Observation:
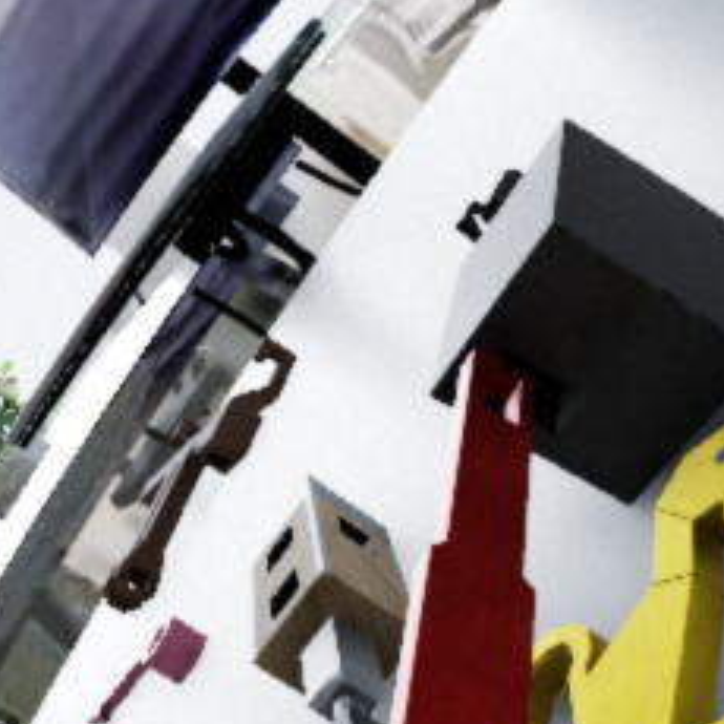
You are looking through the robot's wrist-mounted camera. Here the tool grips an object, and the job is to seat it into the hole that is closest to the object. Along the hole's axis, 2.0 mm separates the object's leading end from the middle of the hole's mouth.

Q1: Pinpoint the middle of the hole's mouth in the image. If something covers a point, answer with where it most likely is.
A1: (529, 392)
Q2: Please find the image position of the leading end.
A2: (499, 363)
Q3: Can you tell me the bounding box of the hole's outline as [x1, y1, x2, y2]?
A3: [471, 347, 588, 436]
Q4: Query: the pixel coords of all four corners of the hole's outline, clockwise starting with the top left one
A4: (502, 347), (588, 396), (555, 436), (471, 389)
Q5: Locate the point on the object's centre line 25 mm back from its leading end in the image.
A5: (490, 444)
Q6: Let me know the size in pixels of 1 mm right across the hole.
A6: 5.7
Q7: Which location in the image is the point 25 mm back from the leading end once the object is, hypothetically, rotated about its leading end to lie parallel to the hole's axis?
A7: (485, 447)
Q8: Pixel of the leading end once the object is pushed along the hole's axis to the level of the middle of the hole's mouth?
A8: (500, 357)
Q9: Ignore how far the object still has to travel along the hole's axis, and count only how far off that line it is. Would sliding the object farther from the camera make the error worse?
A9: No
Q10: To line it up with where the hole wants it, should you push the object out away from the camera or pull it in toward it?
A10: Push out
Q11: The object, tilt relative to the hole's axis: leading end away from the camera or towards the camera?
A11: Away
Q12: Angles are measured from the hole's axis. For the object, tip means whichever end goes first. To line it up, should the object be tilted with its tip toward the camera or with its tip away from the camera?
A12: Tilt it 2° with its tip toward the camera.
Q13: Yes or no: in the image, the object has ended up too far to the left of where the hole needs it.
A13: Yes
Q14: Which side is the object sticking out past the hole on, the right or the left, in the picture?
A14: left
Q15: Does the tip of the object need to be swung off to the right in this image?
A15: Yes.
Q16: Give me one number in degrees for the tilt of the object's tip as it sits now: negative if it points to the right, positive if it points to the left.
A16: +2°
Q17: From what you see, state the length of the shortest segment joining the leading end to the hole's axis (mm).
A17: 9
